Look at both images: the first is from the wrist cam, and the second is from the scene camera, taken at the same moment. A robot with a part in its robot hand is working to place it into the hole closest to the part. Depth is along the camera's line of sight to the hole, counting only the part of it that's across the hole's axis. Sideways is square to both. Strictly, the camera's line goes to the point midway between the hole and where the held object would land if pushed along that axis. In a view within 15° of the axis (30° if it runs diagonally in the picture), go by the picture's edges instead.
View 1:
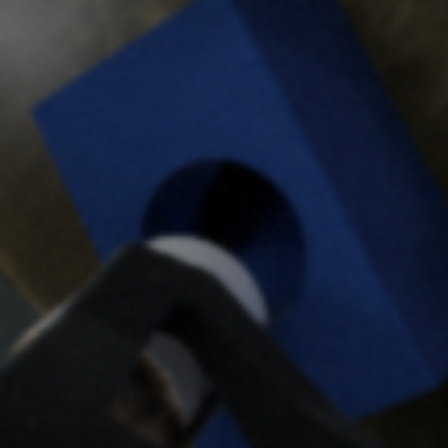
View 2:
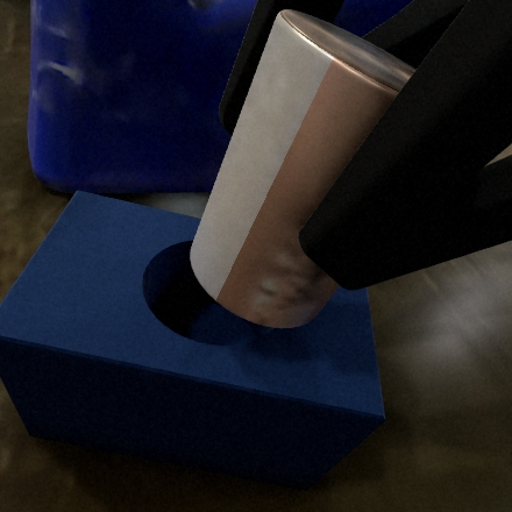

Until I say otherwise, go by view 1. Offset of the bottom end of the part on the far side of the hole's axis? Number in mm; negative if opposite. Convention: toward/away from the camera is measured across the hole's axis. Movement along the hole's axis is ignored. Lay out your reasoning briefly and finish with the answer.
View 1: leading end at (187, 312), hole at (220, 249)
View 2: leading end at (257, 275), hole at (215, 286)
Let g be the gap along the axis, d the offset away from view 1's camera, and s the offset downward in view 1
s ≈ 6.9 mm
In view 1 it looks 8.8 mm out along the axis: 0.52 g + 0.85 d - 0.03 s = 8.8
In view 2 it looks 3.7 mm out along the axis: 0.71 g - 0.7 d = 3.7
Solving: g = 9.8 mm, d = 4.6 mm
Answer: 4.6

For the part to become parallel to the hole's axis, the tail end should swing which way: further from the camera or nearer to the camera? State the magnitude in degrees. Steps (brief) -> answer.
Leading end at (187, 312)
10 mm back along its center line: (163, 337)
If it were straight, that would be at (153, 329)
The difference has a component of 5.0 px nearer to the camera
At about 5.49 px/mm, that's 5.0 / 5.49 = 0.9 mm
Its tail end leans asin(0.9 / 10) = 5° that way, so its leading end points further from the camera
Answer: Further, 5°

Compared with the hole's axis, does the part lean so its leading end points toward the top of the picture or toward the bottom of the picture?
Up

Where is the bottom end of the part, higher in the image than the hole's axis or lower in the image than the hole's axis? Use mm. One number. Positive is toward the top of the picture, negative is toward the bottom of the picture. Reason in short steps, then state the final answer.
Leading end at (187, 312), hole at (220, 249)
Gap along the axis ≈ 9.7 mm
Pushed straight in, it lands at (217, 297)
Its miss has a component of 42.1 px toward the bottom of the picture
Scale that way ≈ 6.1 px/mm
Offset = 42.1 / 6.1 = 6.9 mm
Answer: -6.9
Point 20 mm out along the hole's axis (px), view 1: (155, 277)
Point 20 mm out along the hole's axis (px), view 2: (234, 204)
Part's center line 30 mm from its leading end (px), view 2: (350, 107)
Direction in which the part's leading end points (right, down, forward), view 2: [-0.35, 0.63, 0.70]
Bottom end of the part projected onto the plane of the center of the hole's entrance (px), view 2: (245, 310)

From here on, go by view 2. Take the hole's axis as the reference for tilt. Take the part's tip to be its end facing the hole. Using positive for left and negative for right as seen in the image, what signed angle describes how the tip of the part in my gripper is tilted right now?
9°

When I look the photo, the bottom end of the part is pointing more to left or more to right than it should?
left
